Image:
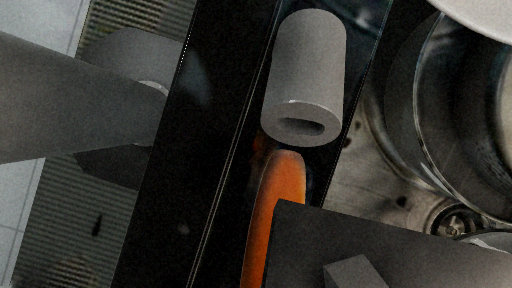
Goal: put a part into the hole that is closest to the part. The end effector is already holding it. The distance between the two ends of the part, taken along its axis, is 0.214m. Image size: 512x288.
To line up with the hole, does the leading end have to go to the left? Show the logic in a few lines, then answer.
Leading end at (288, 151), hole at (299, 126)
Gap along the axis ≈ 10.9 mm
Pushed straight in, it lands at (291, 125)
Its miss has a component of 8.0 px to the left
Scale that way ≈ 2.73 px/mm
Offset = 8.0 / 2.73 = 2.9 mm
=> no
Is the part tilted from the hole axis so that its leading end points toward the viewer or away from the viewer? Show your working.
If it were straight, the part would be seen about 62° from end-on
It's seen about 75° from end-on
Its rear end leans 75 - 62 = 13° away from the viewer, so its leading end points toward the viewer
=> toward
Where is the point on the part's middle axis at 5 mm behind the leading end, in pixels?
(286, 165)
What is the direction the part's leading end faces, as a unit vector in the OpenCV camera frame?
[0.17, -0.95, 0.26]
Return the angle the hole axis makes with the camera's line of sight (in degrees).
57°
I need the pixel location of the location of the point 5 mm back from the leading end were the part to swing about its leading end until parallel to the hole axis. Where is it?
(286, 164)
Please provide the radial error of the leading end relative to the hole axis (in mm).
2.9 mm
